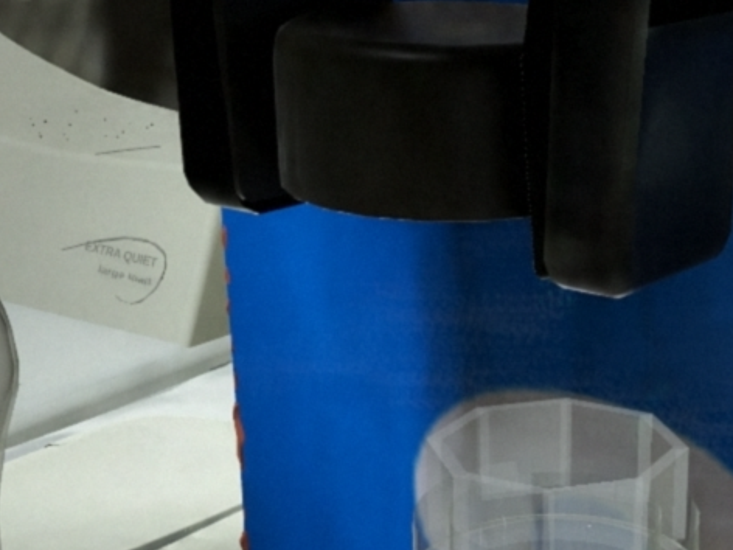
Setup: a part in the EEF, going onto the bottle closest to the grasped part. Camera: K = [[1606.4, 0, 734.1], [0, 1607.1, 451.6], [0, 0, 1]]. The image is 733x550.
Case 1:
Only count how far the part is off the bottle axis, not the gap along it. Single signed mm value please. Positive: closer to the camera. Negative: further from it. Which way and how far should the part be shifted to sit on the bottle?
-2.4

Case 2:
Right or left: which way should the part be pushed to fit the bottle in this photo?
It should be pushed to the right.

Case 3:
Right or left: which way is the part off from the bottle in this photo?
It's off to the left.

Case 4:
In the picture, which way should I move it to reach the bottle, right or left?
right
